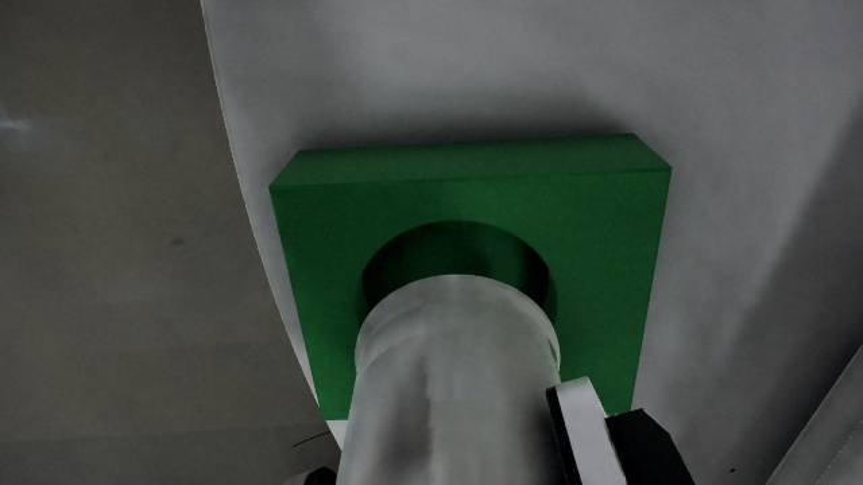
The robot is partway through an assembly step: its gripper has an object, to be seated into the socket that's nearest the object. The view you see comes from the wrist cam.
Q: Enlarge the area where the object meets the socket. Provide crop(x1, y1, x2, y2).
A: crop(270, 60, 680, 470)
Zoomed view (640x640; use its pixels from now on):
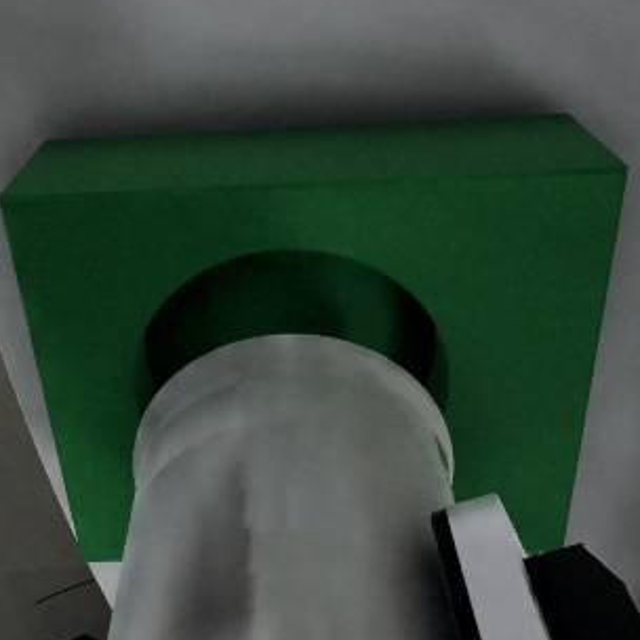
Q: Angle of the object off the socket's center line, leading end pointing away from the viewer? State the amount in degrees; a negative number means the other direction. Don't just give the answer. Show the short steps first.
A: Leading end at (291, 461)
20 mm back along its center line: (293, 576)
If it were straight, that would be at (293, 575)
The difference has a component of 1.4 px away from the viewer
At about 5.95 px/mm, that's 1.4 / 5.95 = 0.2 mm
Its tail end leans asin(0.2 / 20) = 1° that way, so its leading end points toward the viewer
Answer: -1
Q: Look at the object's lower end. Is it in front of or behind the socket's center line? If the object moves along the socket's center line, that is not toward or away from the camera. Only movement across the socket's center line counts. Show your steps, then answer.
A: Leading end at (291, 461), socket at (290, 390)
Gap along the axis ≈ 8.3 mm
Pushed straight in, it lands at (290, 424)
Its miss has a component of 33.5 px away from the viewer
Scale that way ≈ 5.44 px/mm
Offset = 33.5 / 5.44 = 6.2 mm
Answer: behind
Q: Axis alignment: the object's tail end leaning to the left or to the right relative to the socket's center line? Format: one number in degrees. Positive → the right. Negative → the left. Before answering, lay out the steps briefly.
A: Leading end at (291, 461)
20 mm back along its center line: (293, 576)
If it were straight, that would be at (293, 575)
The difference has a component of 0.0 px to the left
At about 8.44 px/mm, that's 0.0 / 8.44 = 0.0 mm
Its tail end leans asin(0.0 / 20) = 0° that way
Answer: 0
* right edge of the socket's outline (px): (449, 388)
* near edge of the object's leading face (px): (289, 329)
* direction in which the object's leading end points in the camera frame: [0.03, -0.48, 0.87]
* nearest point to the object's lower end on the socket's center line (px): (290, 427)
